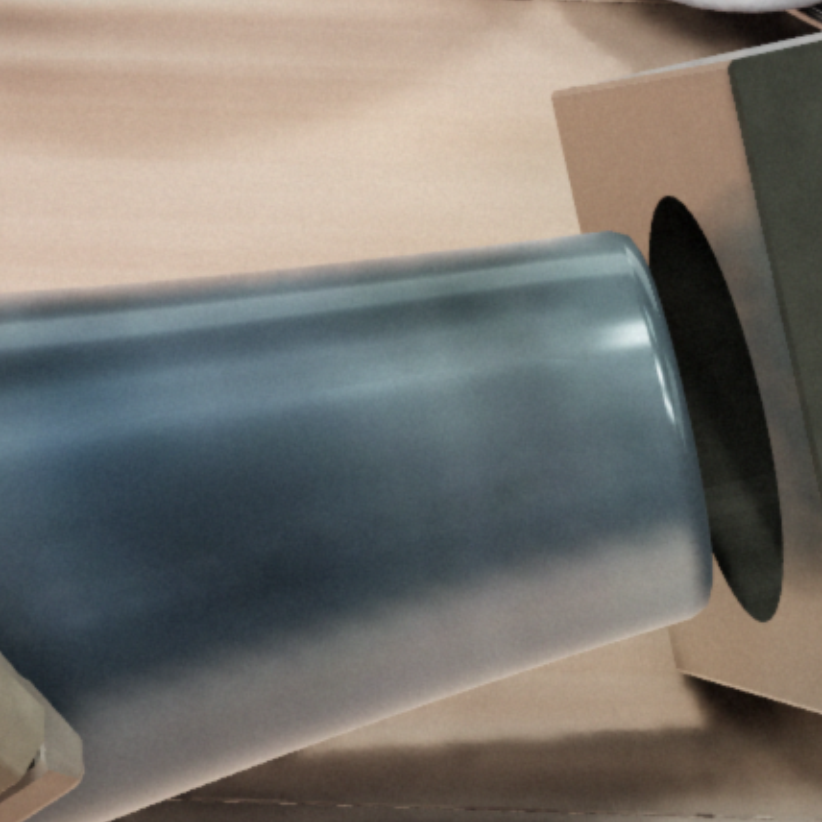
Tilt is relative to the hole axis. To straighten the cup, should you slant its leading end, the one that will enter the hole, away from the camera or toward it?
away
